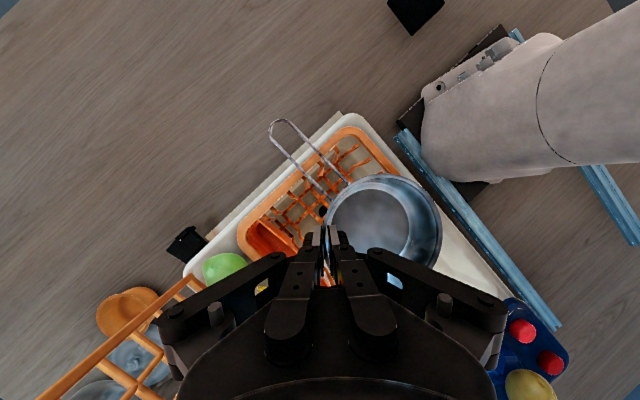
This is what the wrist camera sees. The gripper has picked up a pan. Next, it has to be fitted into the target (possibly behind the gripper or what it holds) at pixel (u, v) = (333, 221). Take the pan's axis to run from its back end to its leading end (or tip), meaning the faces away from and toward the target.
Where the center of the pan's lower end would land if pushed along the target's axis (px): x=367, y=227
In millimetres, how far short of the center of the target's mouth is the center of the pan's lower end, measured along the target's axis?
Hard to tell from nearly end-on: about 6 to 26 mm. A look from the side would settle it.
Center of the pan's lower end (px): x=370, y=229
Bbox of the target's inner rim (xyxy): [239, 128, 421, 308]
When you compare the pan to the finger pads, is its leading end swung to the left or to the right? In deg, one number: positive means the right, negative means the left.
-7
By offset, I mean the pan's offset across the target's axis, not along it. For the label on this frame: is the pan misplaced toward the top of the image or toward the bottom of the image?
Bottom
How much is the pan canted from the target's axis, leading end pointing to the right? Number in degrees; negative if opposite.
-1
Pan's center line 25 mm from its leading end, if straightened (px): x=381, y=237
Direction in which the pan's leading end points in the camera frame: [-0.10, -0.05, 0.99]
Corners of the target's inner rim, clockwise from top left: x=239, y=236, x=351, y=128, x=421, y=207, x=316, y=308
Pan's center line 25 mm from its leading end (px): x=381, y=235
